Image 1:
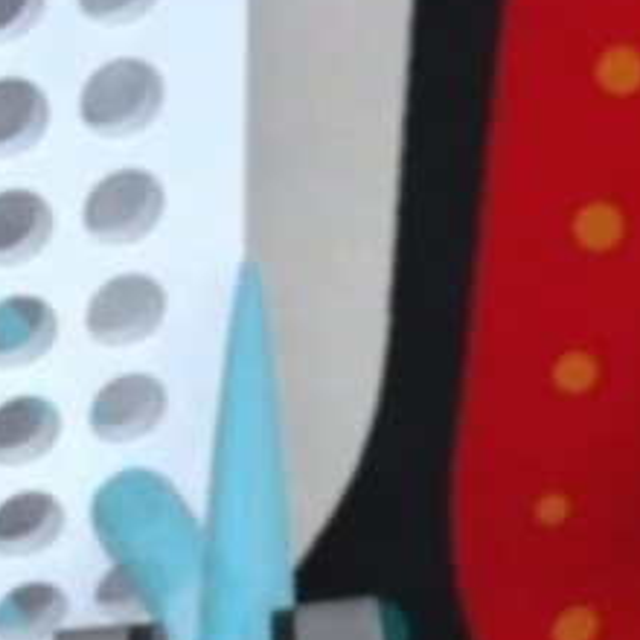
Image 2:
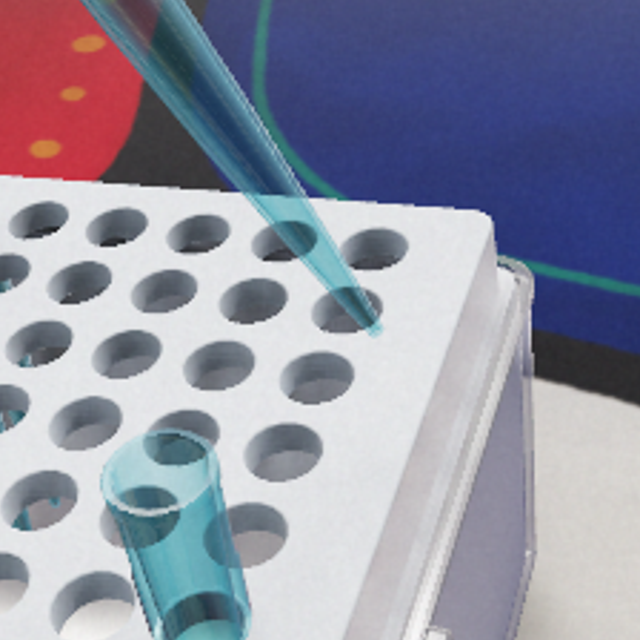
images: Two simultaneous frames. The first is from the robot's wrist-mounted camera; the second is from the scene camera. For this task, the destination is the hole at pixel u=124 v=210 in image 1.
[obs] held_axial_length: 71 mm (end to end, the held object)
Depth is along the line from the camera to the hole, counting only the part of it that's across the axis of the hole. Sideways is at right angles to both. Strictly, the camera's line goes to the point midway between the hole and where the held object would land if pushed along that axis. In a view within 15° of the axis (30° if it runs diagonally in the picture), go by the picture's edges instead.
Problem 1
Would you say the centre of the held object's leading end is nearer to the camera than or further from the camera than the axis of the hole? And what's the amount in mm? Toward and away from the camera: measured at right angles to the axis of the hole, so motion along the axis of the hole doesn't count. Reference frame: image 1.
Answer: further, 6.9 mm

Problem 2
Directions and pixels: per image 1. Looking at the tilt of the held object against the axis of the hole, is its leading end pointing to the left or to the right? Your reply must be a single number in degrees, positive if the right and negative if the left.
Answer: 21.9

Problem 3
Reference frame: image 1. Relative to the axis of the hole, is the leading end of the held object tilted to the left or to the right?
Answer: right

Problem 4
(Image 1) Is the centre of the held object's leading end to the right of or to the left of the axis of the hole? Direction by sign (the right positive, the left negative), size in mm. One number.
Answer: 5.0

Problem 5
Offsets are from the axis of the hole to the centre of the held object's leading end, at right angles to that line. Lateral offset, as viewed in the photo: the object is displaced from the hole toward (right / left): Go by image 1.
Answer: Right

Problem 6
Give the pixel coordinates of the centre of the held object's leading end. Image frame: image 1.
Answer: [248, 265]

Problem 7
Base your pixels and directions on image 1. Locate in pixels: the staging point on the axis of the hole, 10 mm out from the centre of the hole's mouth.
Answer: [165, 258]

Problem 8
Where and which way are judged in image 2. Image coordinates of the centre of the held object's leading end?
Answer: [377, 332]

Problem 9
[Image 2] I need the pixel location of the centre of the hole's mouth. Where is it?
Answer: [316, 376]

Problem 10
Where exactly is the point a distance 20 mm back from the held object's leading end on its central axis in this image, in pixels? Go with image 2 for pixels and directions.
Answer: [261, 174]

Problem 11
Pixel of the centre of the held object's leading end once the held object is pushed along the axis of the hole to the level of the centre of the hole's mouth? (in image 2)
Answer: [387, 405]

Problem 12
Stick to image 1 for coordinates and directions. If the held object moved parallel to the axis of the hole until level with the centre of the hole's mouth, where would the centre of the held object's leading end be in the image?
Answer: [208, 221]
